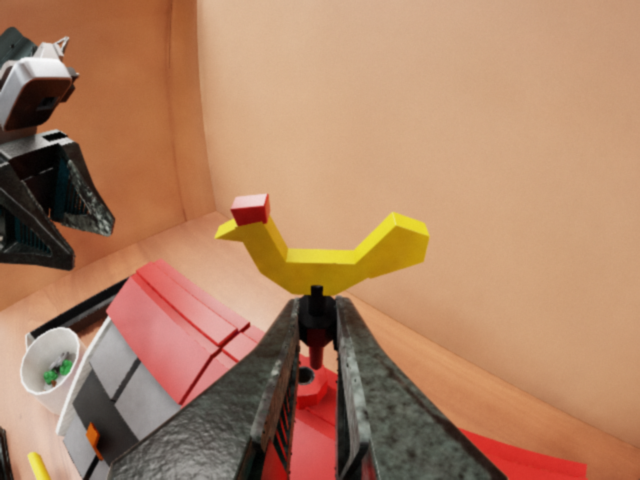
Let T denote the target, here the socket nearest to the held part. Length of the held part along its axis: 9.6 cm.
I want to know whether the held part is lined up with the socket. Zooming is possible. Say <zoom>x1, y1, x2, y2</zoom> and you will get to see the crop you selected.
<zoom>260, 310, 360, 410</zoom>
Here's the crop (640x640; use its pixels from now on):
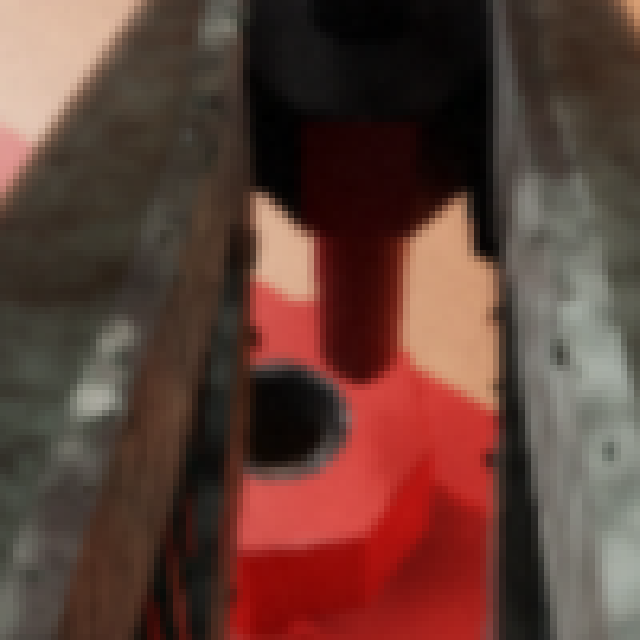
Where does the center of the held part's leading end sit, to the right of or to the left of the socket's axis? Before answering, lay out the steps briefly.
Bottom at (358, 372), socket at (278, 420)
Gap along the axis ≈ 3.7 mm
Pushed straight in, it lands at (358, 396)
Its miss has a component of 80.8 px to the right
Scale that way ≈ 13.2 px/mm
Offset = 80.8 / 13.2 = 6.1 mm
Answer: right
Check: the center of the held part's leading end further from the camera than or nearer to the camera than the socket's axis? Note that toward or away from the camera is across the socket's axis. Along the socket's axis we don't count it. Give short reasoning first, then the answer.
Bottom at (358, 372), socket at (278, 420)
Gap along the axis ≈ 3.7 mm
Pushed straight in, it lands at (358, 396)
Its miss has a component of 22.2 px further from the camera
Scale that way ≈ 10.99 px/mm
Offset = 22.2 / 10.99 = 2.0 mm
Answer: further
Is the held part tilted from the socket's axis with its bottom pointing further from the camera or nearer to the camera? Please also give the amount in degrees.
11 deg further
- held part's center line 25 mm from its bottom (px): (360, 236)
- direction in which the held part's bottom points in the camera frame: [-0.02, 0.72, 0.69]
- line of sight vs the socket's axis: 30 deg
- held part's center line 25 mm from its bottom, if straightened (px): (360, 174)
